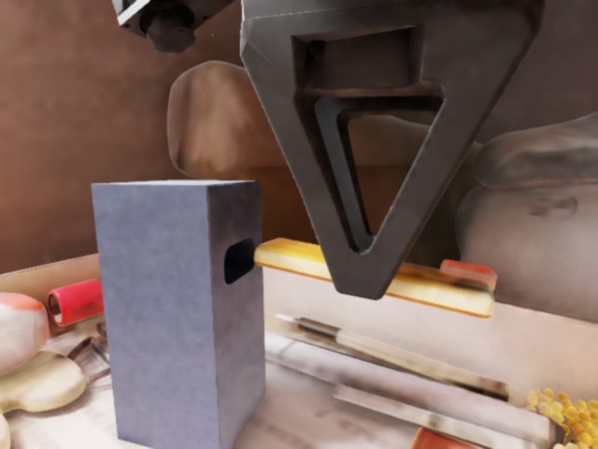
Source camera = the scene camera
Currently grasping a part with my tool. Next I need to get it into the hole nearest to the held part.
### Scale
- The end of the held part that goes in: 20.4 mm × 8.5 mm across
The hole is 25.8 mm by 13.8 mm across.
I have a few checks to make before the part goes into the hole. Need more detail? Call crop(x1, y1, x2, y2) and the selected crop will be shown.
crop(170, 79, 540, 449)
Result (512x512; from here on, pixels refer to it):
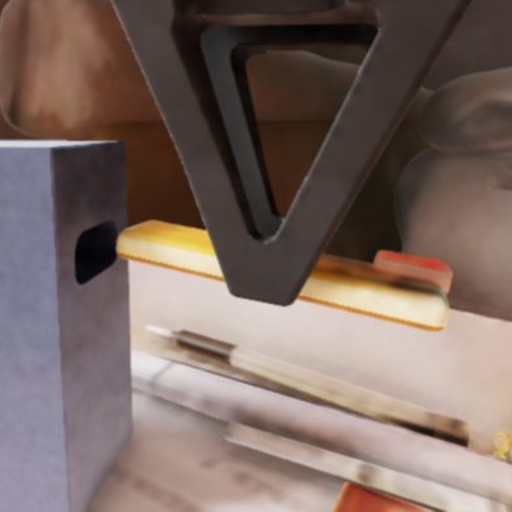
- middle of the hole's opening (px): (98, 249)
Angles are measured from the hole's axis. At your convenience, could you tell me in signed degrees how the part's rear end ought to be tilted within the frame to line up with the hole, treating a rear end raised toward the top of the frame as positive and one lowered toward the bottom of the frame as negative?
+7°
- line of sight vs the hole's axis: 64°
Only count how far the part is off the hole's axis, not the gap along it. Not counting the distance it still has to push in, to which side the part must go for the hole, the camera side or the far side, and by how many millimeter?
To the camera side, 2.4 mm.
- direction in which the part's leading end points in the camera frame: [-0.93, -0.16, 0.34]
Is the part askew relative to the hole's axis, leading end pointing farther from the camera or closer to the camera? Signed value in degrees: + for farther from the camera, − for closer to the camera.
3
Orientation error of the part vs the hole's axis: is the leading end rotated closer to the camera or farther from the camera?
farther
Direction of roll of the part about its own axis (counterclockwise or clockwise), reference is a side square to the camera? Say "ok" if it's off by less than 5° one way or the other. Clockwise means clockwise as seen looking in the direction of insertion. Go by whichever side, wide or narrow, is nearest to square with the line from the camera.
counterclockwise
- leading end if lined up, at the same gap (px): (125, 251)
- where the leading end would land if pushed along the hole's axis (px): (103, 234)
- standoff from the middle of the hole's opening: 8.2 mm
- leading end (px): (130, 236)
